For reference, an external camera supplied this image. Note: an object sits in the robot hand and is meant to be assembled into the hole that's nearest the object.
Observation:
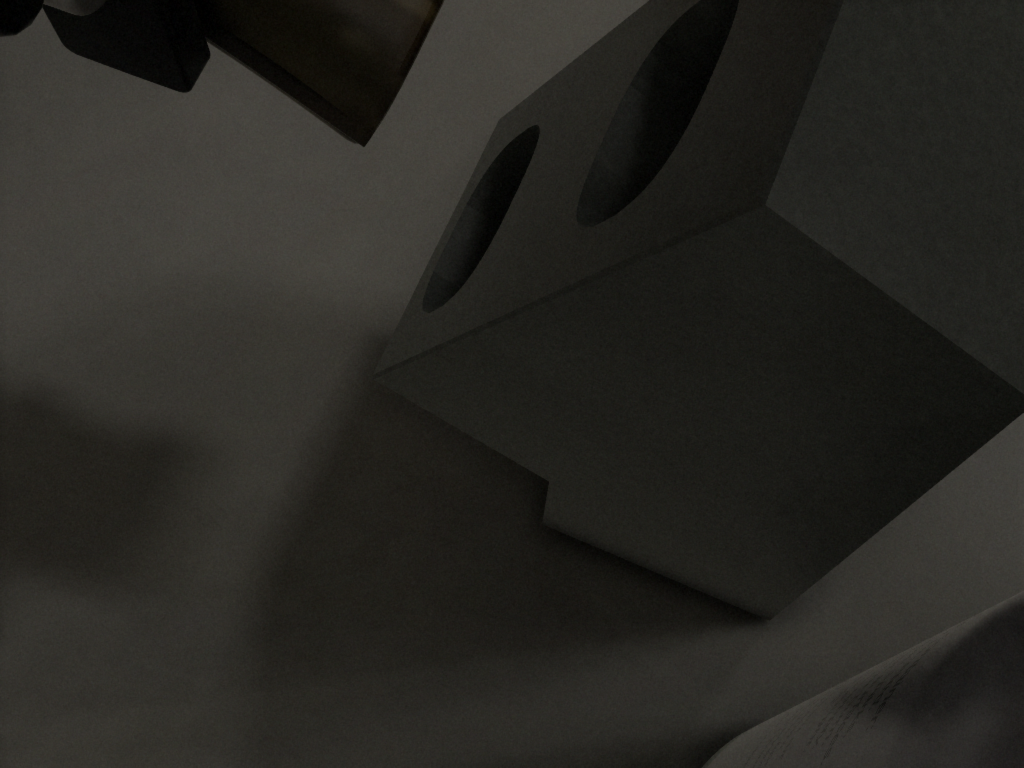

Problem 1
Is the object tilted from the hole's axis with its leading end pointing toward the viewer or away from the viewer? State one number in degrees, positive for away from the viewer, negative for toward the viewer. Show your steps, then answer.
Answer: Leading end at (411, 60)
10 mm back along its center line: (355, 26)
If it were straight, that would be at (357, 22)
The difference has a component of 0.3 px away from the viewer
At about 0.5 px/mm, that's 0.3 / 0.5 = 0.6 mm
Its rear end leans asin(0.6 / 10) = 3° that way, so its leading end points toward the viewer
Answer: -3
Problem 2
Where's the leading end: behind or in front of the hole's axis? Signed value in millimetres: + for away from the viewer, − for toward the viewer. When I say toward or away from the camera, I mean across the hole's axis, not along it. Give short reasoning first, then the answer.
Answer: Leading end at (411, 60), hole at (479, 218)
Gap along the axis ≈ 25.7 mm
Pushed straight in, it lands at (541, 150)
Its miss has a component of 14.6 px toward the viewer
Scale that way ≈ 1.41 px/mm
Offset = 14.6 / 1.41 = 10.4 mm
Answer: -10.4
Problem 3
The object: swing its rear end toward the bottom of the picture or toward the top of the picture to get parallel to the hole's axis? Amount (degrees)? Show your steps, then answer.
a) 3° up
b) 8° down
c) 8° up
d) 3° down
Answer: Leading end at (411, 60)
10 mm back along its center line: (355, 26)
If it were straight, that would be at (357, 22)
The difference has a component of 4.0 px toward the bottom of the picture
At about 6.54 px/mm, that's 4.0 / 6.54 = 0.6 mm
Its rear end leans asin(0.6 / 10) = 3° that way, so its leading end points toward the top of the picture
Answer: a
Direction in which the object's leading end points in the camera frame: [0.85, 0.46, 0.26]
